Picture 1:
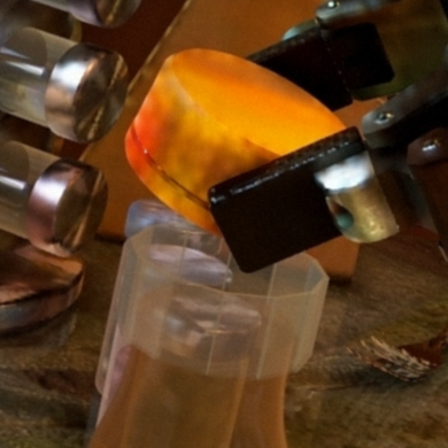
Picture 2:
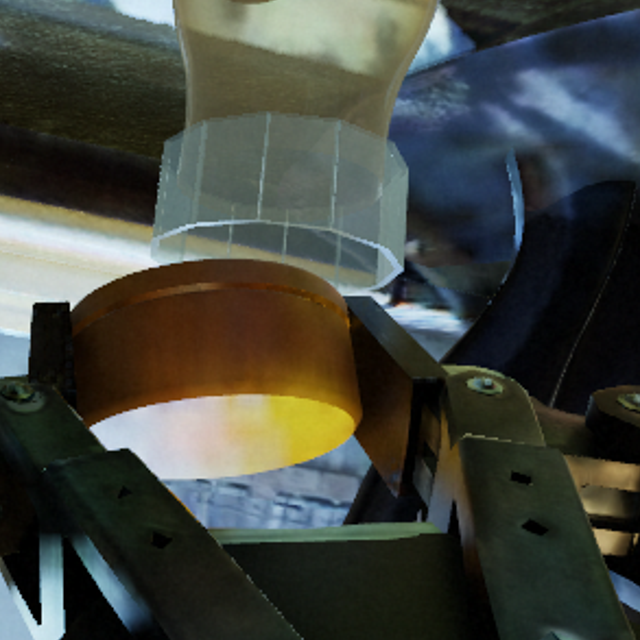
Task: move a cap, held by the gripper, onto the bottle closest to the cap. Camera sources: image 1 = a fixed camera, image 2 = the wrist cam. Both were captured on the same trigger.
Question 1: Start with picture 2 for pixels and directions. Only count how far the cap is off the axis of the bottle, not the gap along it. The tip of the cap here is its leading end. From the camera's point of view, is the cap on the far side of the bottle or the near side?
The far side
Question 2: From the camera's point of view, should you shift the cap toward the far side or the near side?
The near side
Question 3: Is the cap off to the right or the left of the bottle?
It's off to the left.
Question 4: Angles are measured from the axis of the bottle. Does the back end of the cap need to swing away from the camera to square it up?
Yes
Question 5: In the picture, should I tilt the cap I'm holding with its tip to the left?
No
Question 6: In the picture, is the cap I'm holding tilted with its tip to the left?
Yes
